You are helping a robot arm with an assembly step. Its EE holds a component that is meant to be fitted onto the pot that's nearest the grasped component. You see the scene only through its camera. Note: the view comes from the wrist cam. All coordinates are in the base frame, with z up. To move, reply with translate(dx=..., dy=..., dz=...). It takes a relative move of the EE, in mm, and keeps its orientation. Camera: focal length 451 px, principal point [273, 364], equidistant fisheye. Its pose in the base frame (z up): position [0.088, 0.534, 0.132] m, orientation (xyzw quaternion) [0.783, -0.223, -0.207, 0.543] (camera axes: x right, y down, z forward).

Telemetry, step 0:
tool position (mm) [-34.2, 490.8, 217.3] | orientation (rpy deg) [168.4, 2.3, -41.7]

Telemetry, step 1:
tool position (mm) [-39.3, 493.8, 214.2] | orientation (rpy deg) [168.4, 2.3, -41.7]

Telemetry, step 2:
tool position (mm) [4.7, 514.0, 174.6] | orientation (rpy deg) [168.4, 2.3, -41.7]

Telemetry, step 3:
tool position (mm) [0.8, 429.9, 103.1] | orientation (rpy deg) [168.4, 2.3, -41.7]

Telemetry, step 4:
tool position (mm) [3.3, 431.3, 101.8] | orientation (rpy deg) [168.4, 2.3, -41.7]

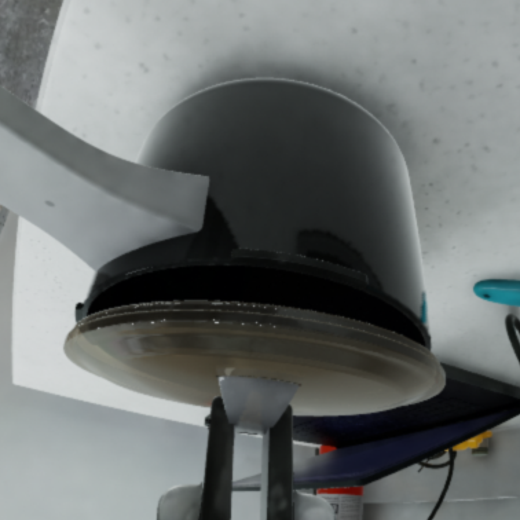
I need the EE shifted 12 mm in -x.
translate(dx=-12.0, dy=0.0, dz=0.0)

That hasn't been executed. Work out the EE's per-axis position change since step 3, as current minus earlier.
[2.5, 1.4, -1.3]
